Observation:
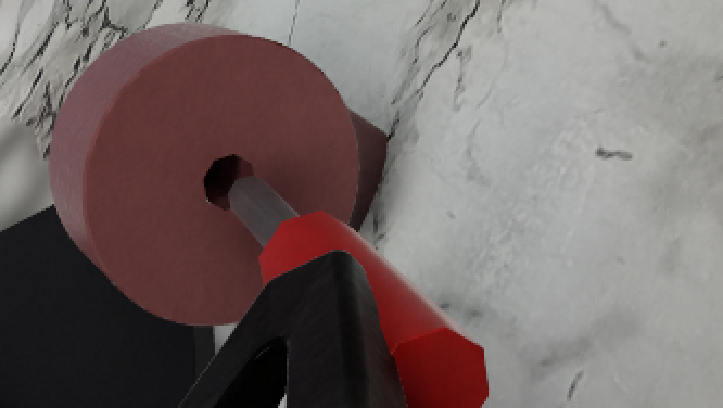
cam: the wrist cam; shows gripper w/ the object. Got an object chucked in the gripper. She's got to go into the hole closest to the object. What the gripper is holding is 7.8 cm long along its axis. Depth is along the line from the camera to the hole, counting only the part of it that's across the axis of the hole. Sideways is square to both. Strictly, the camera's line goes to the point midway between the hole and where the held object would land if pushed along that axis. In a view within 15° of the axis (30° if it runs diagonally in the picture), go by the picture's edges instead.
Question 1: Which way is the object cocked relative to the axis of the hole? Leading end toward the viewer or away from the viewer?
away

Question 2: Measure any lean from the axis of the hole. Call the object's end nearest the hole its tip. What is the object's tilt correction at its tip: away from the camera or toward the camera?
The tip needs 2.3° toward the camera.

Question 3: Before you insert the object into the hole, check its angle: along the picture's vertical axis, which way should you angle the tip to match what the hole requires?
Down

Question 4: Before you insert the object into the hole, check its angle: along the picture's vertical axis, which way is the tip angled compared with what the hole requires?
Up

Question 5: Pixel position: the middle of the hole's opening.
(229, 182)

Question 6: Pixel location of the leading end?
(240, 187)

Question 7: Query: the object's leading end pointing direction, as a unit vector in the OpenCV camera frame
[-0.36, -0.19, 0.92]

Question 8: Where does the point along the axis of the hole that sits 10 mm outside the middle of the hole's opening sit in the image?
(250, 194)

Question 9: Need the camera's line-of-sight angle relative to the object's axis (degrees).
24.4°

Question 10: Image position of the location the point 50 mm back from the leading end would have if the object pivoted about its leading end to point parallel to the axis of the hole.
(376, 264)

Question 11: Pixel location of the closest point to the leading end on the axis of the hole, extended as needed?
(242, 189)
